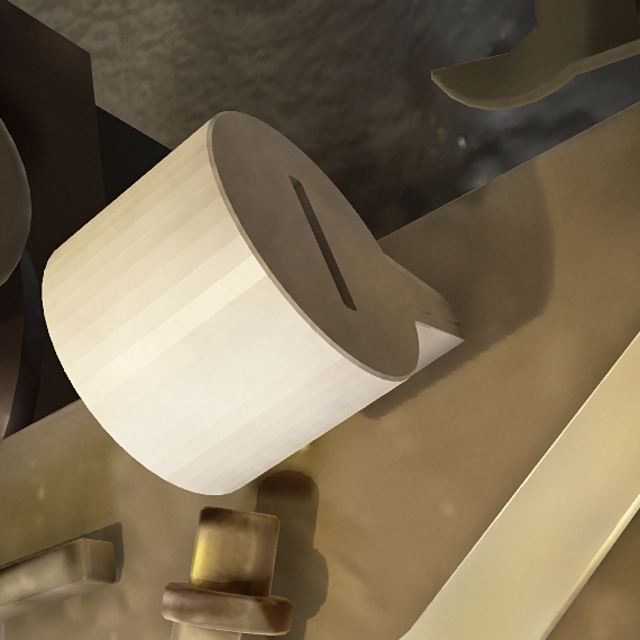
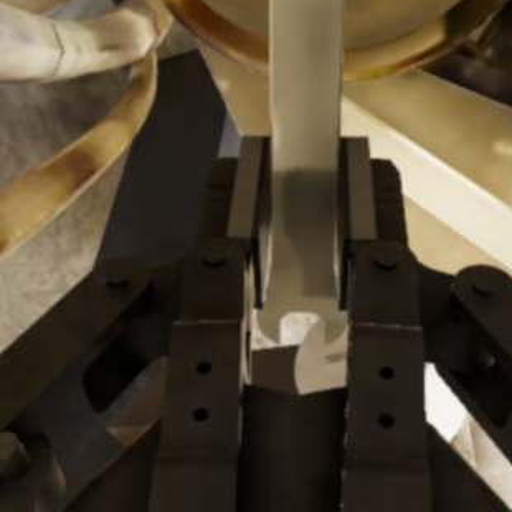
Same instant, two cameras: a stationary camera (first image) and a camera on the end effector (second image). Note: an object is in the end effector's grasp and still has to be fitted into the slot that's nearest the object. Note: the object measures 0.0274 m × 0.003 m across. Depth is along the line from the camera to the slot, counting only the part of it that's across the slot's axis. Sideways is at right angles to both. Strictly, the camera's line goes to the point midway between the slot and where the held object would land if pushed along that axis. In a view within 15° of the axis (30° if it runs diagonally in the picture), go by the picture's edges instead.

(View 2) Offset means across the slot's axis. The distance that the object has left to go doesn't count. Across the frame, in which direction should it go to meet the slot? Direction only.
right
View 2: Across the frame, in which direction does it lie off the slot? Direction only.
left
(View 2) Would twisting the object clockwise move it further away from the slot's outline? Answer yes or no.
No
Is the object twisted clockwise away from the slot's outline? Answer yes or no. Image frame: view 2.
No
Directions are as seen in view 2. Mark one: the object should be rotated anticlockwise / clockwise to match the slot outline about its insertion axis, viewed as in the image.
clockwise
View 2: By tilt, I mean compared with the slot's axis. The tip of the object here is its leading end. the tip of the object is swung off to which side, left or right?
left
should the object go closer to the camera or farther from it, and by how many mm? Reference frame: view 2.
farther from the camera, 13.8 mm
